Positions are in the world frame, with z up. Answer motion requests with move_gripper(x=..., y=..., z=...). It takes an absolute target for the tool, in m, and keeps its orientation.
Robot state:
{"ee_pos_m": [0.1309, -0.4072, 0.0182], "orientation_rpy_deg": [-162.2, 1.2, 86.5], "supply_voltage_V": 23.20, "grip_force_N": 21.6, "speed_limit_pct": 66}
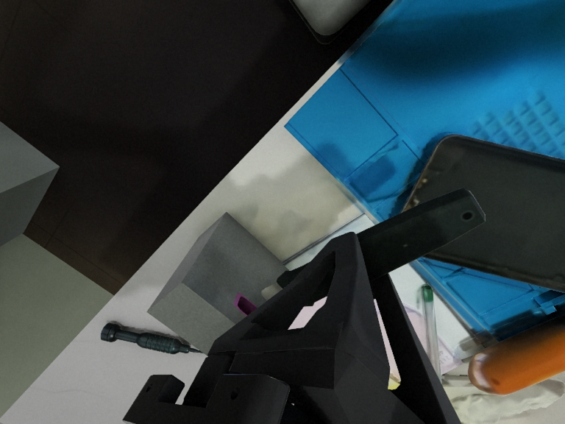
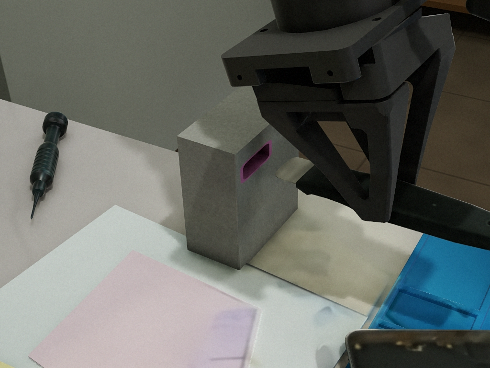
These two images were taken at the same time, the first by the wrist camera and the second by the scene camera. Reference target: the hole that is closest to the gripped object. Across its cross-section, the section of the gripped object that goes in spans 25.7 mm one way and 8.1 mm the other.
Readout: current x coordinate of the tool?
0.1309

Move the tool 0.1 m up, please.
move_gripper(x=0.1309, y=-0.4072, z=0.1182)
